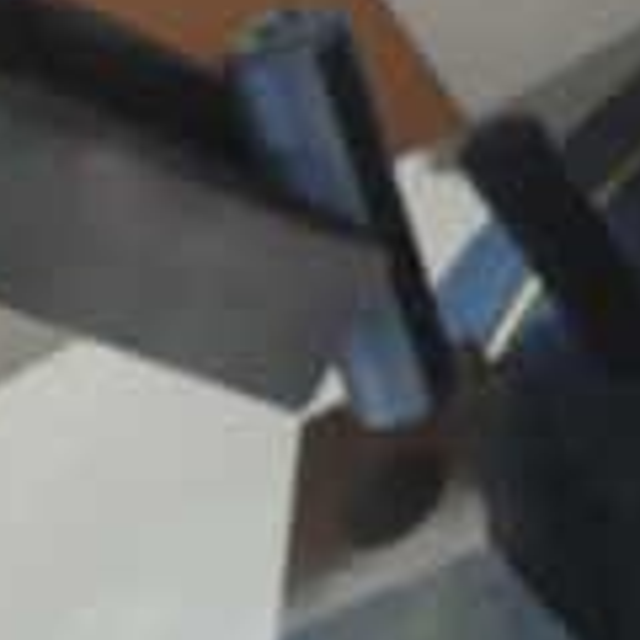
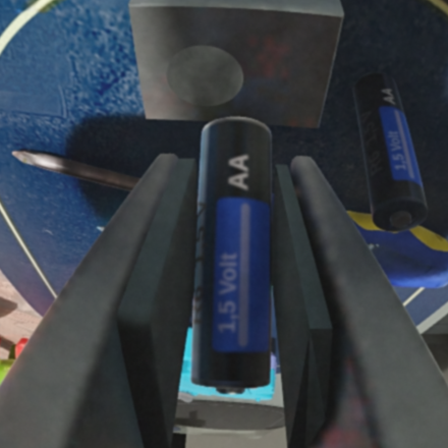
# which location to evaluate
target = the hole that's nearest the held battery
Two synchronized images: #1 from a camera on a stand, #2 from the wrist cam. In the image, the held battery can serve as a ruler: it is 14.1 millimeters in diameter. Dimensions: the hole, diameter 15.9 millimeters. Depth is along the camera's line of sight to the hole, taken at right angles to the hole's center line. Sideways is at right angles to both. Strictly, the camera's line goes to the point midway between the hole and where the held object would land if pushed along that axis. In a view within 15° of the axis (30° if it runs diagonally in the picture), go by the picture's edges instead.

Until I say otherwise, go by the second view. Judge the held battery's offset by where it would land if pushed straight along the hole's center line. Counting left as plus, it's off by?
-7.8 mm

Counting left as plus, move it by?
7.8 mm

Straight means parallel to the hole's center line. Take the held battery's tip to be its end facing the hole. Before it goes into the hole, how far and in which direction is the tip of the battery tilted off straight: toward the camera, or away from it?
17° toward the camera

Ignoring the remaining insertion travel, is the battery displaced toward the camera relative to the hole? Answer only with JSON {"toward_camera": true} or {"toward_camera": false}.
{"toward_camera": false}

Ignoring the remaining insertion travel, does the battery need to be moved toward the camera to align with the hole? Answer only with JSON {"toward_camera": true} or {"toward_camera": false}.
{"toward_camera": true}

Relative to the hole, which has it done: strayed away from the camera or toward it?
away

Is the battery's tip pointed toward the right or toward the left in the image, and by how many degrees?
Toward the left, 4°

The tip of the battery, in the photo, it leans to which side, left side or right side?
left

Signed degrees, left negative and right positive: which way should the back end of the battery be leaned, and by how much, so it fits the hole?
-4°
